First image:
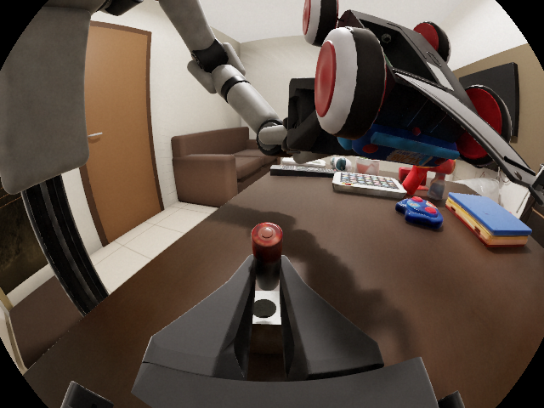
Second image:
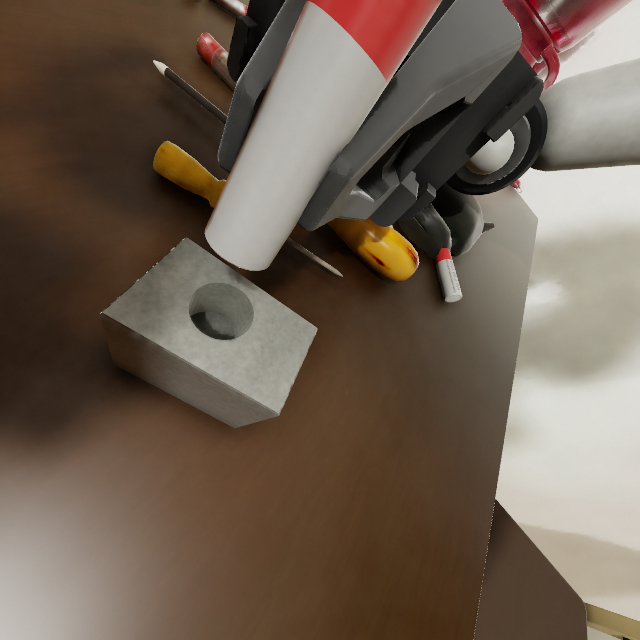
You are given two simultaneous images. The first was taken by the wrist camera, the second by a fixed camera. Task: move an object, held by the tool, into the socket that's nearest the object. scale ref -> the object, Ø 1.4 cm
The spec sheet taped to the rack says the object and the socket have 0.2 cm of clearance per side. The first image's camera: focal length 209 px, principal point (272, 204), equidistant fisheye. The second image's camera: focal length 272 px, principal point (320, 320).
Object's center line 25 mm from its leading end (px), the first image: (267, 261)
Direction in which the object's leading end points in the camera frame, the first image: [-0.01, 0.72, 0.69]
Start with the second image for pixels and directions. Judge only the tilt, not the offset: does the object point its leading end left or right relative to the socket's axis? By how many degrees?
Left, 2°
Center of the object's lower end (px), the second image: (238, 248)
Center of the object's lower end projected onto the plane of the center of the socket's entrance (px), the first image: (268, 307)
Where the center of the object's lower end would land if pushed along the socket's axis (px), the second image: (211, 304)
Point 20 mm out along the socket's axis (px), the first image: (262, 289)
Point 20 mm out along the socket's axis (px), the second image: (243, 274)
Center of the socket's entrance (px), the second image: (223, 310)
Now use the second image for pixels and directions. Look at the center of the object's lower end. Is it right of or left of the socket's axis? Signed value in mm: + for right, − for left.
-3
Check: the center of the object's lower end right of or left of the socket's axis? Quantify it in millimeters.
Left, 3 mm
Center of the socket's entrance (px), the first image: (263, 308)
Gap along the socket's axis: 27 mm
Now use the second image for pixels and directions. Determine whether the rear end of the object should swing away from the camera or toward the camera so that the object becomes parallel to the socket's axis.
Toward
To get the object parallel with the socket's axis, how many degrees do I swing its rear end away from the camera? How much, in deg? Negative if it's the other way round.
-21
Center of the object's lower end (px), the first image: (267, 281)
